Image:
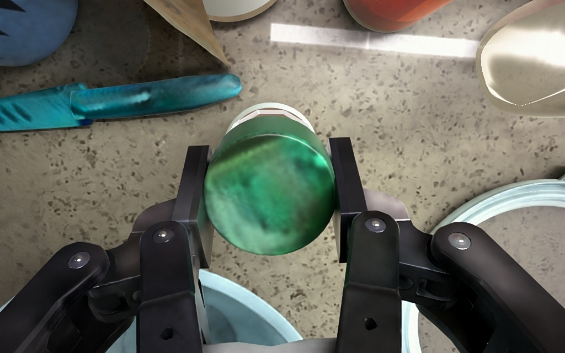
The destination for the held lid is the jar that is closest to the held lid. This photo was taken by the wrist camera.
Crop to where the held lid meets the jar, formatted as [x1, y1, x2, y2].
[190, 40, 410, 260]
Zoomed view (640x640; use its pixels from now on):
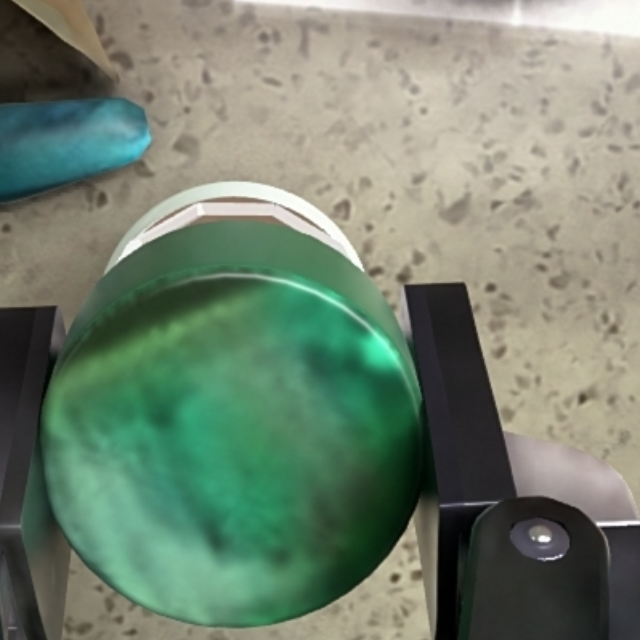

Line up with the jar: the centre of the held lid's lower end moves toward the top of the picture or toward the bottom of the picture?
Up

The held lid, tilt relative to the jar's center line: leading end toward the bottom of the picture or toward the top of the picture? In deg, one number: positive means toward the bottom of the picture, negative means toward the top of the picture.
-14

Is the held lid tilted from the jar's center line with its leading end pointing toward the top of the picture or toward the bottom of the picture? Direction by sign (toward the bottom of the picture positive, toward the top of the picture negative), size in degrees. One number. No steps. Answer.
-14

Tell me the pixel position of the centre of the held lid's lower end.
[236, 396]

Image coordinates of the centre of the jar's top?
[235, 349]

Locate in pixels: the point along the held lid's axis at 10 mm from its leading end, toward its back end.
[234, 430]

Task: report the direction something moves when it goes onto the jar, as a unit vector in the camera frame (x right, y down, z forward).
[-0.02, -0.15, 0.99]

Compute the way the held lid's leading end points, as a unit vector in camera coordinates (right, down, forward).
[-0.01, -0.38, 0.93]

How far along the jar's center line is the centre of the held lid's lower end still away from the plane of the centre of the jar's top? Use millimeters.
Hard to tell when looking along the axis: probably 3 to 19 mm. A side view would settle it.

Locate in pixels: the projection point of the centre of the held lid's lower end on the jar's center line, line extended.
[235, 355]

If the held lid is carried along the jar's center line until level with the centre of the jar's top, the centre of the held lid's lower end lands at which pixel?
[236, 387]

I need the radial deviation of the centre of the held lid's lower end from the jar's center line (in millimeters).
4.7 mm
